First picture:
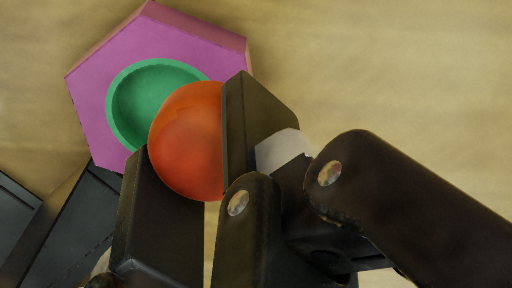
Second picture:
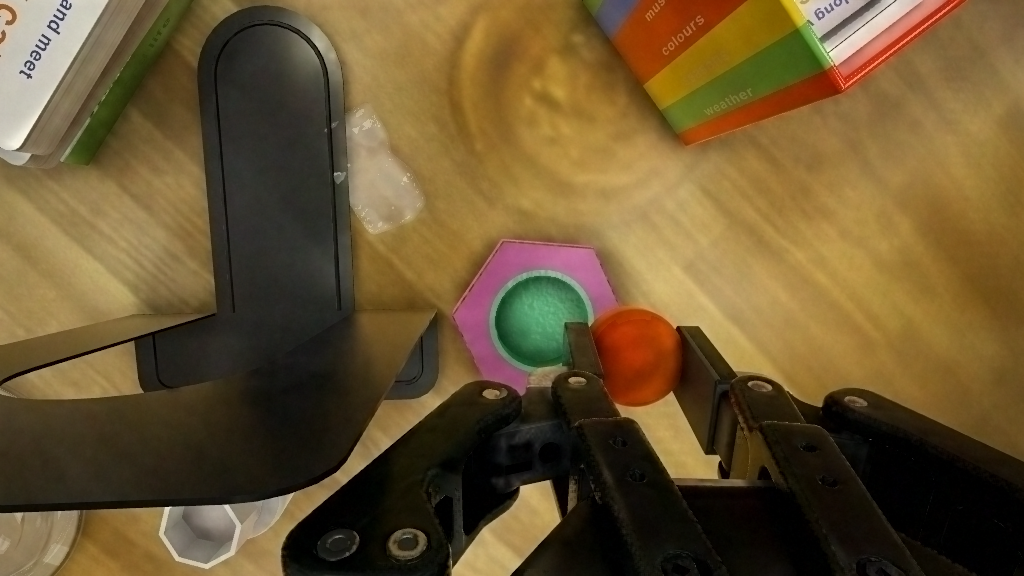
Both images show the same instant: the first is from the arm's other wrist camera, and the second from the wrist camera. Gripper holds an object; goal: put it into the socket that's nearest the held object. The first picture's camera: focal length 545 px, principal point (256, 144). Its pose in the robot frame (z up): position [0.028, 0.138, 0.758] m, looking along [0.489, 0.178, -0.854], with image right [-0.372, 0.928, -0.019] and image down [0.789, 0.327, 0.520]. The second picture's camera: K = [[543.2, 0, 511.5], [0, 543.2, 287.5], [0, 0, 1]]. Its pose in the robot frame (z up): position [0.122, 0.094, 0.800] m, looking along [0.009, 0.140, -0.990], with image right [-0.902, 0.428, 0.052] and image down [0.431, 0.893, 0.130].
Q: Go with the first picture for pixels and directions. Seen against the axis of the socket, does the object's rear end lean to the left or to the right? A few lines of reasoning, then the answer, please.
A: Leading end at (212, 131)
10 mm back along its center line: (206, 150)
If it were straight, that would be at (209, 151)
The difference has a component of 3.0 px to the left
At about 4.07 px/mm, that's 3.0 / 4.07 = 0.7 mm
Its rear end leans asin(0.7 / 10) = 4° that way, so its leading end points to the right
=> left
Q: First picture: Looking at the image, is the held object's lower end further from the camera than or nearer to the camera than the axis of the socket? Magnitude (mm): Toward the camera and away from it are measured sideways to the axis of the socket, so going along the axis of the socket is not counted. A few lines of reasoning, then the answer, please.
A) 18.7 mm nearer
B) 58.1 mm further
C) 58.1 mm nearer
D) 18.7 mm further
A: The first picture: leading end at (212, 131), socket at (165, 114)
The second picture: leading end at (627, 352), socket at (541, 322)
Let g be the gap along the axis, d the offset away from the first picture's camera, and s the offset to the right in the first picture
s ≈ 14.6 mm
In the first picture it looks 0.2 mm out along the axis: 0.5 g + 0.86 d - 0.07 s = 0.2
In the second picture it looks 19.1 mm across the axis (right is positive): -1.0 d + 0.03 s = 19.1
Solving: g = 34.5 mm, d = -18.7 mm
=> A
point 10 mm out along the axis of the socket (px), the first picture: (159, 129)
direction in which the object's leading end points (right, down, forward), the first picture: [0.09, -0.50, 0.86]
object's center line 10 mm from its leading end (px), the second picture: (635, 358)
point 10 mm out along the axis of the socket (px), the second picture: (544, 327)
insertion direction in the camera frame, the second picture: [-0.05, -0.13, 0.99]
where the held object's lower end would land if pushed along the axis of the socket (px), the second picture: (603, 329)
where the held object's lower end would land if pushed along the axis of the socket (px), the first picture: (222, 76)
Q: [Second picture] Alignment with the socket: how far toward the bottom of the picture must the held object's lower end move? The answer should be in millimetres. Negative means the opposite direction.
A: -3.1
